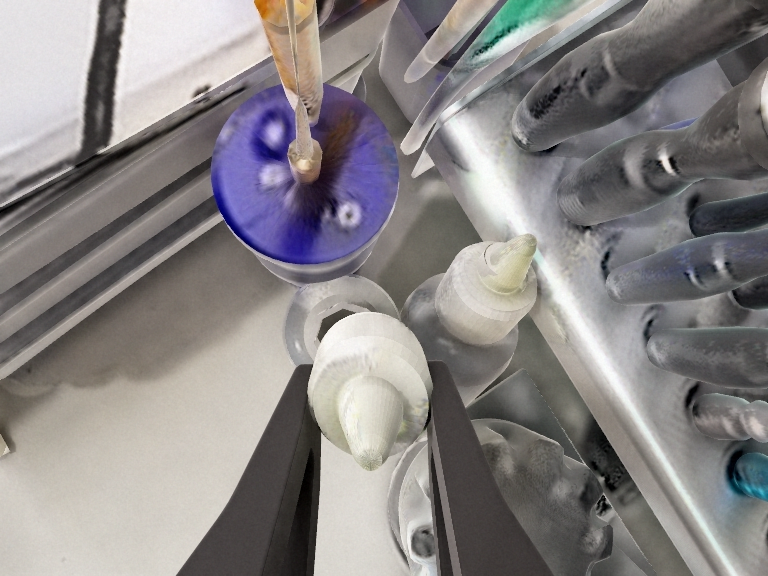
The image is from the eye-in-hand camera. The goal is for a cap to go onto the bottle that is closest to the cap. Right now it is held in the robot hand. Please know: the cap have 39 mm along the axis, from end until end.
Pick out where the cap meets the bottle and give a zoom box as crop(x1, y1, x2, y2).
crop(230, 260, 460, 490)
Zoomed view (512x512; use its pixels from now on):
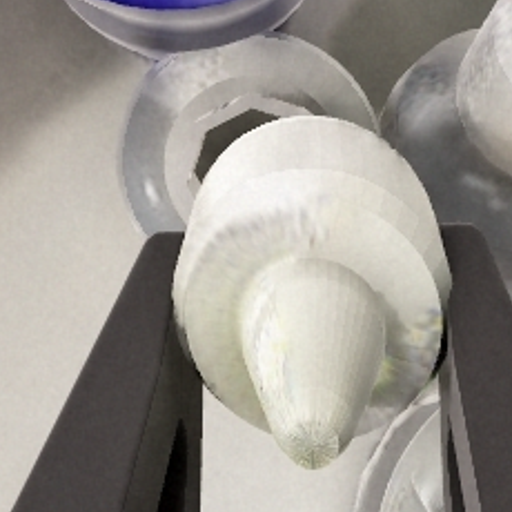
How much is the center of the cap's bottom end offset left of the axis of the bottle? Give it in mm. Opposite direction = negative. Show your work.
Leading end at [313, 231], bottle at [256, 178]
Gap along the axis ≈ 19.3 mm
Pushed straight on, it lands at [304, 209]
Its miss has a component of 47.4 px right
Scale that way ≈ 9.24 px/mm
Offset = 47.4 / 9.24 = 5.1 mm
Final answer: -5.1
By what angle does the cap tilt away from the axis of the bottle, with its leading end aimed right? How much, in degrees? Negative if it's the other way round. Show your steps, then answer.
Leading end at [313, 231]
30 mm back along its center line: [304, 372]
If it were straight, that would be at [334, 286]
The difference has a component of 29.3 px left
At about 14.24 px/mm, that's 29.3 / 14.24 = 2.1 mm
Its rear end leans asin(2.1 / 30) = 4° that way, so its leading end points right
Final answer: 4
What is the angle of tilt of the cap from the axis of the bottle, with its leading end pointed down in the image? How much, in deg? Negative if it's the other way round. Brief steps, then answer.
Leading end at [313, 231]
30 mm back along its center line: [304, 372]
If it were straight, that would be at [334, 286]
The difference has a component of 87.6 px down in the image
At about 14.27 px/mm, that's 87.6 / 14.27 = 6.1 mm
Its rear end leans asin(6.1 / 30) = 12° that way, so its leading end points up in the image
Final answer: -12
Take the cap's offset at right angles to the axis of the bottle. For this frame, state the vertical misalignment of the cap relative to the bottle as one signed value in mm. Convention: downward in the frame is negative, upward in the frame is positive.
-3.3 mm
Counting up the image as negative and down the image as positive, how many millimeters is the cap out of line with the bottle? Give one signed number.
+3.3 mm
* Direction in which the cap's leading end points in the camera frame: [0.00, -0.20, 0.98]
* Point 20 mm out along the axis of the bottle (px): [258, 197]
